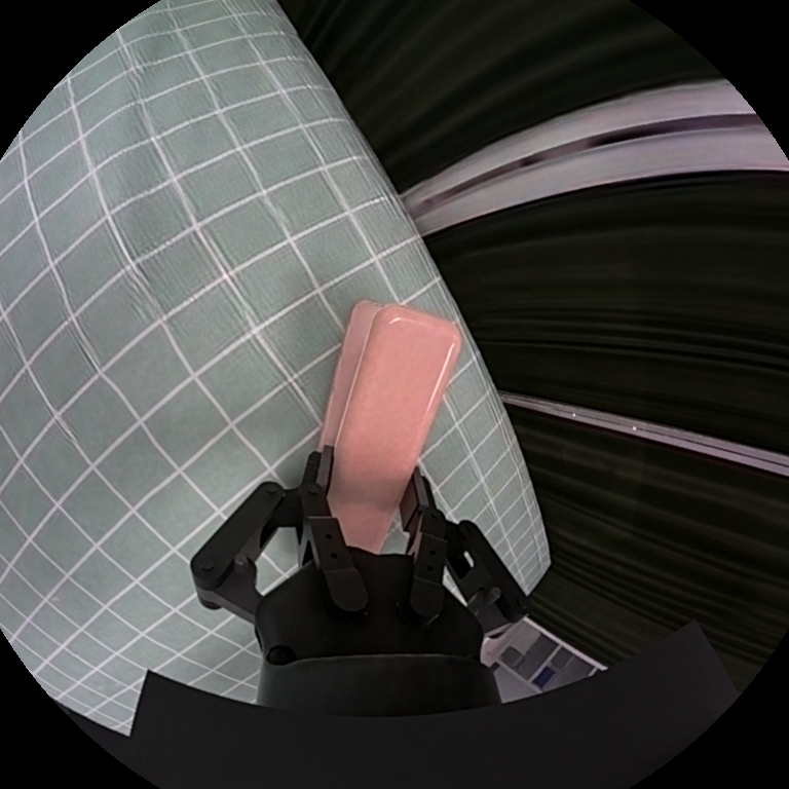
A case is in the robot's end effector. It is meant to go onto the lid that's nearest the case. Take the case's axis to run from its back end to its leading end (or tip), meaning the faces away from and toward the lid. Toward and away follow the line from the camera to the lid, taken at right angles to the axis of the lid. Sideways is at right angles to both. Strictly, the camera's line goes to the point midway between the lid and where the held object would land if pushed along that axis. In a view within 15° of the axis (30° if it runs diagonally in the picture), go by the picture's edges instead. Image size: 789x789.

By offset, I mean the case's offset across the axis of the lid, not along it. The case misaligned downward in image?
Yes
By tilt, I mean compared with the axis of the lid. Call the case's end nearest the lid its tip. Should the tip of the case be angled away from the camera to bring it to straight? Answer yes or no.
no
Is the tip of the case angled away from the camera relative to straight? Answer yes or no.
yes
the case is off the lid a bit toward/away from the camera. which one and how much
toward, 3.3 mm
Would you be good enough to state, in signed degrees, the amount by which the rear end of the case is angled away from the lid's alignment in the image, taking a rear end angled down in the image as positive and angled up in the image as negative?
+23°
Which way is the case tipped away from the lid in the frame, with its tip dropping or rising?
rising
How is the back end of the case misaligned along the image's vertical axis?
Tilted down
